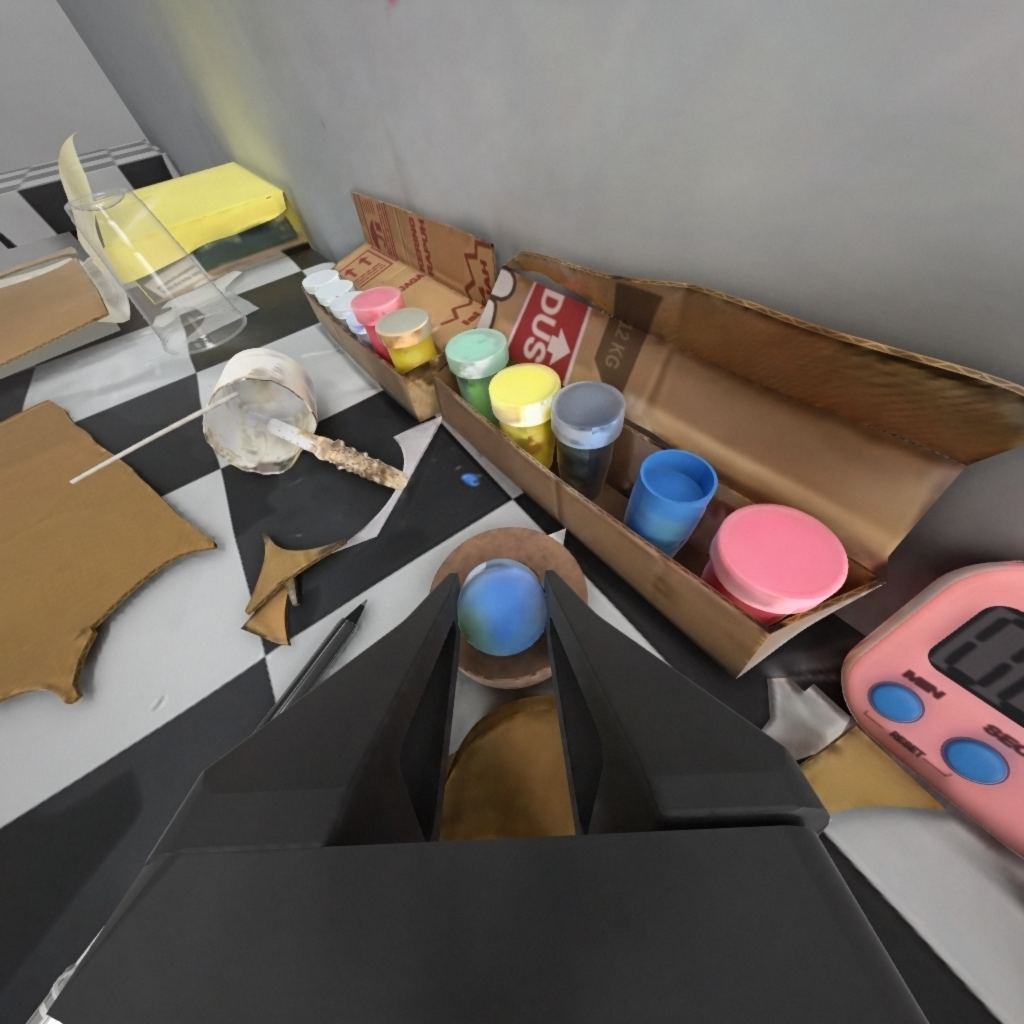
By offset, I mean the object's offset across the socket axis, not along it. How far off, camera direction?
7.8 mm too close to the camera.
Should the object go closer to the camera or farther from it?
Farther
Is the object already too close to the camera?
Yes
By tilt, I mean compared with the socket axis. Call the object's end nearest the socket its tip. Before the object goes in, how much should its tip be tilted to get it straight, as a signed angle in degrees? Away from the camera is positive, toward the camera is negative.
-40°
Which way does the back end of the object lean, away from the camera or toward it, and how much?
Toward the camera, 40 degrees.
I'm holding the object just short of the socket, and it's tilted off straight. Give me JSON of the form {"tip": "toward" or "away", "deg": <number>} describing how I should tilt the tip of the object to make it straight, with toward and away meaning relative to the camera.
{"tip": "toward", "deg": 40}
